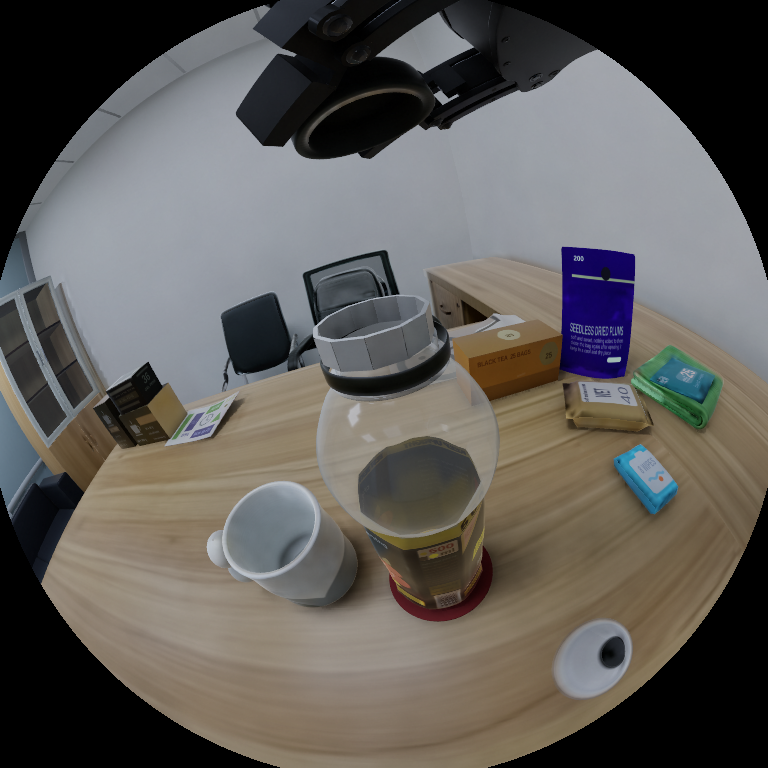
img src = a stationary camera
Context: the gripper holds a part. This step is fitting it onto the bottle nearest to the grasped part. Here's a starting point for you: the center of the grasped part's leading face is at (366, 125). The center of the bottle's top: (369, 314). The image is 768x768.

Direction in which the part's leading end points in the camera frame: [0.37, 0.82, 0.43]
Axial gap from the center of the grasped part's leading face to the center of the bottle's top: 55.8 mm
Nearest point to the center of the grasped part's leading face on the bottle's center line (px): (319, 132)
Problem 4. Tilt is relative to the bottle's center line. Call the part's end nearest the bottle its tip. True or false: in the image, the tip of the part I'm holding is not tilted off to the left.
True
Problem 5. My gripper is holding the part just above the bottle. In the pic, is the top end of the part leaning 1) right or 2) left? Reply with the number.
2
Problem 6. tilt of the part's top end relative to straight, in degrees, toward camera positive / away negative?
-5°
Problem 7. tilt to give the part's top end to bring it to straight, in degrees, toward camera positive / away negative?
+5°
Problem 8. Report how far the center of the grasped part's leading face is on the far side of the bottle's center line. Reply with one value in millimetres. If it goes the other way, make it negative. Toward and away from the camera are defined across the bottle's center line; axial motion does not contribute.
4.4
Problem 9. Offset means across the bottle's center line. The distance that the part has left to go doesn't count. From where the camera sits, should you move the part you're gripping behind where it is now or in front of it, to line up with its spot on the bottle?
In front
